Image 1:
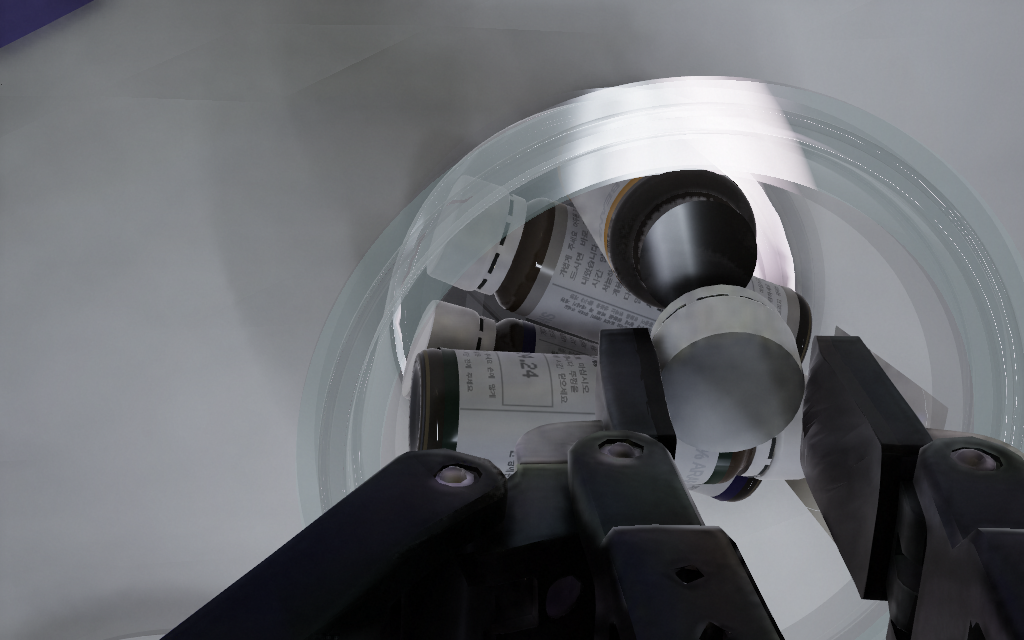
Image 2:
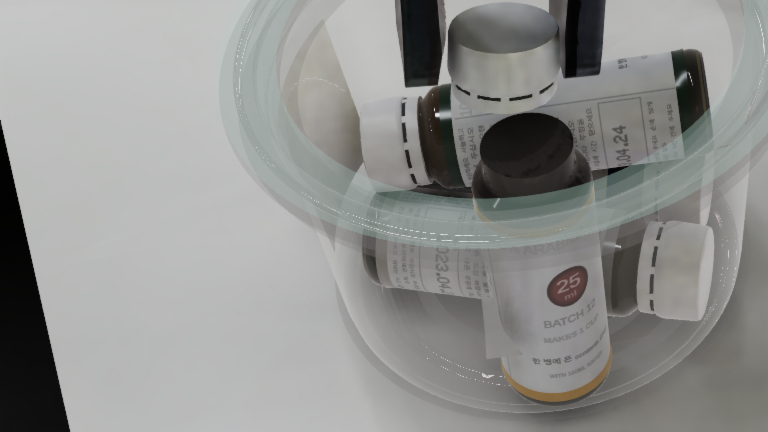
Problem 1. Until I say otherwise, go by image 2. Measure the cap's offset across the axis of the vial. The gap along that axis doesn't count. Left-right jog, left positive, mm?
-2.6 mm
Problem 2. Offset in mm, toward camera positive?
-11.8 mm
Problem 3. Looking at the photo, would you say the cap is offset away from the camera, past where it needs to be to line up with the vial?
Yes
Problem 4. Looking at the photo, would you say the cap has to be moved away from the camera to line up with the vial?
No
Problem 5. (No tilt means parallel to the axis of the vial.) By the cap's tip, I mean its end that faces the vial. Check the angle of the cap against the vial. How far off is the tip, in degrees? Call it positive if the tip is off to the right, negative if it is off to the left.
-7°
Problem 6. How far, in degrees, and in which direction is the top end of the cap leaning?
7° to the right
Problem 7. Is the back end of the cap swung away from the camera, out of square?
Yes
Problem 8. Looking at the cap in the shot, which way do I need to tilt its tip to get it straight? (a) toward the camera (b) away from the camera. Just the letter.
b
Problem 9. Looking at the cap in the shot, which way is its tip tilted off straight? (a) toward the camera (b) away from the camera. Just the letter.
a
